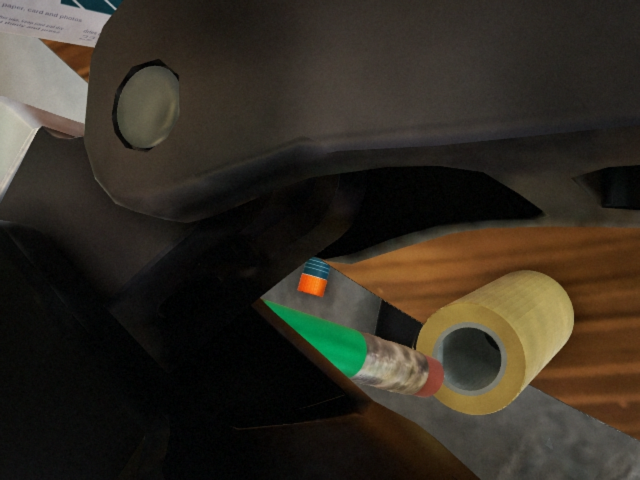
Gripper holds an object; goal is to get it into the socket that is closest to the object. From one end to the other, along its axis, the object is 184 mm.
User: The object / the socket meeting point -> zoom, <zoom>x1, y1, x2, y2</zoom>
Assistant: <zoom>250, 230, 500, 480</zoom>
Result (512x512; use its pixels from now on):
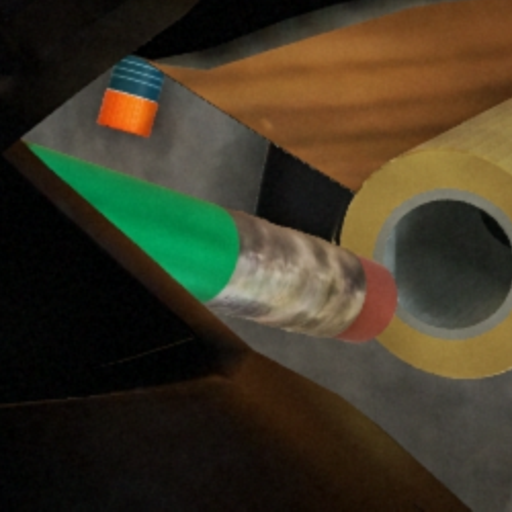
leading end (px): (366, 302)
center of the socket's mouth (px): (448, 264)
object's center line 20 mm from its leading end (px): (237, 266)
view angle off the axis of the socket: 23 deg
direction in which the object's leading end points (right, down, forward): [0.68, 0.28, 0.67]
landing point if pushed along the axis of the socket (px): (439, 250)
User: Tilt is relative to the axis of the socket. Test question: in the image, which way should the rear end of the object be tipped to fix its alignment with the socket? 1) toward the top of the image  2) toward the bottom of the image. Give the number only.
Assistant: 2
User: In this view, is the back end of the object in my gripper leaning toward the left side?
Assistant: Yes
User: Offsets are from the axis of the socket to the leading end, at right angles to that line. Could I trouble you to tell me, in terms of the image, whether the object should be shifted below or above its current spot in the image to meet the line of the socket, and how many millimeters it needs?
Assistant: Below, 1.5 mm
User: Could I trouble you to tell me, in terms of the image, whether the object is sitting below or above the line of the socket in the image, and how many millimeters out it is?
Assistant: Above, 1.5 mm
